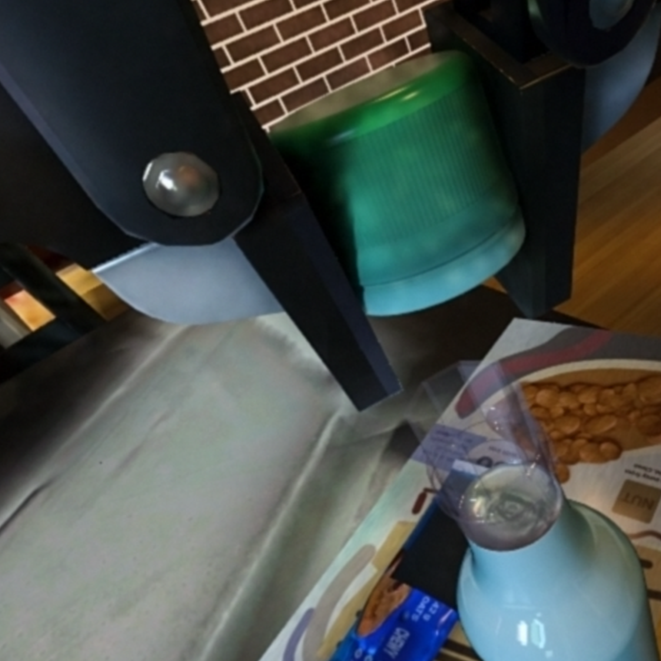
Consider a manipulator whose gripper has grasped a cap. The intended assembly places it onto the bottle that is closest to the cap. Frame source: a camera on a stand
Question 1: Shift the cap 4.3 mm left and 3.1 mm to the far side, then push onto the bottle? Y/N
No. Swing the cap's top 3 degrees to the near side, pivoting on its leading end. Then make that move, and guide it straight on.
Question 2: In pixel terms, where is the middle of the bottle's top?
(460, 398)
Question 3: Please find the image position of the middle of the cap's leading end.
(432, 260)
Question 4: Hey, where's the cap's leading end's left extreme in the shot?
(343, 298)
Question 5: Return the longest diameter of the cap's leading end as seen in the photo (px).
196 px
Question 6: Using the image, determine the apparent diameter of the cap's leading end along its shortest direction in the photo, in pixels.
77 px
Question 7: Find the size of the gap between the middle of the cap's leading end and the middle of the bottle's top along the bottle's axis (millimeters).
26.2 mm
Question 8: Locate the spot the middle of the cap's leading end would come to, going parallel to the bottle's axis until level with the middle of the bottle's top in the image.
(488, 399)
